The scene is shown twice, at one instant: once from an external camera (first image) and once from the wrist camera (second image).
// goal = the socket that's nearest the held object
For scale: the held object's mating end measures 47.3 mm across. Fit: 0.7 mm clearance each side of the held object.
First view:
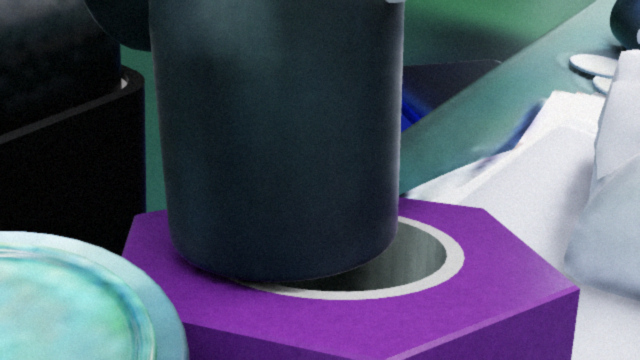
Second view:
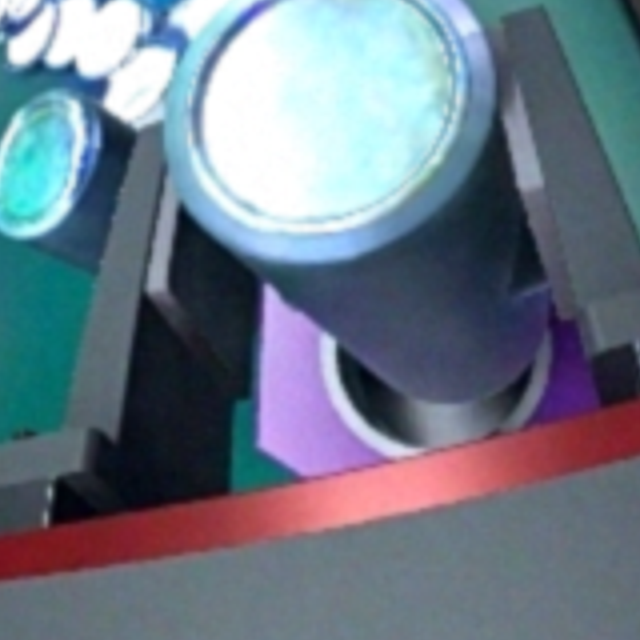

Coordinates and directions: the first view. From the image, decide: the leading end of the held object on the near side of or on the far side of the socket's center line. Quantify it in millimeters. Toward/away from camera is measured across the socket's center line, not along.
2.5 mm to the near side
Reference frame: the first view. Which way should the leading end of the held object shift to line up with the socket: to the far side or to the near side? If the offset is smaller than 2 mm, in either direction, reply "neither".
Far side
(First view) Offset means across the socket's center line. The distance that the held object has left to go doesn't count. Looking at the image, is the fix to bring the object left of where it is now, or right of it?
The fix is to bring it right.
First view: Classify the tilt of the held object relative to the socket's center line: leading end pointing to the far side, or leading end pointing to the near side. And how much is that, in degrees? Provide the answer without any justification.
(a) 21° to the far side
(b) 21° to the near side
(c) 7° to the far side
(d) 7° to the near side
c
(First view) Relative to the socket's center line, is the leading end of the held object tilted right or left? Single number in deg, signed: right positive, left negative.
2
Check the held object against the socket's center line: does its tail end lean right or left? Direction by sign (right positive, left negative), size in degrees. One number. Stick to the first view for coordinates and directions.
-2
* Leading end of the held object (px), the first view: [284, 230]
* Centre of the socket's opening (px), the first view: [332, 245]
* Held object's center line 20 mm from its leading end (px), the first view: [281, 140]
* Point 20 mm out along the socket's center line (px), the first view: [335, 155]
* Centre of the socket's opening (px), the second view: [434, 349]
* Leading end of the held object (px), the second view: [451, 308]
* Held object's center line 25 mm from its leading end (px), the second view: [432, 278]
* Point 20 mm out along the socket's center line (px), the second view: [424, 339]
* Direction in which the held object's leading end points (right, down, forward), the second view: [0.13, 0.36, 0.92]
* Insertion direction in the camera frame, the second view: [0.06, 0.26, 0.96]
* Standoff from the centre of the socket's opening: 4.1 mm
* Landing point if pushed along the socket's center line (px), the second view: [452, 310]
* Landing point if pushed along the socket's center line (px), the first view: [284, 248]
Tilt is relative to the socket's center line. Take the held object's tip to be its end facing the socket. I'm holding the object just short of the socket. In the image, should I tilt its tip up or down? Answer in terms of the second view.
Up
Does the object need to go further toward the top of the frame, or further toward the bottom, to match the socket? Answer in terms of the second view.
Further toward the bottom
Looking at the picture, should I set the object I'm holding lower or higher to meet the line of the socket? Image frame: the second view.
lower
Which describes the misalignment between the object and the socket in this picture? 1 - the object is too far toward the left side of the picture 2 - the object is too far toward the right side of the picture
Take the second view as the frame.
2
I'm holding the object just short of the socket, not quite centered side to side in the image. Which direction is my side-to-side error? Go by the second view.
Rightward.
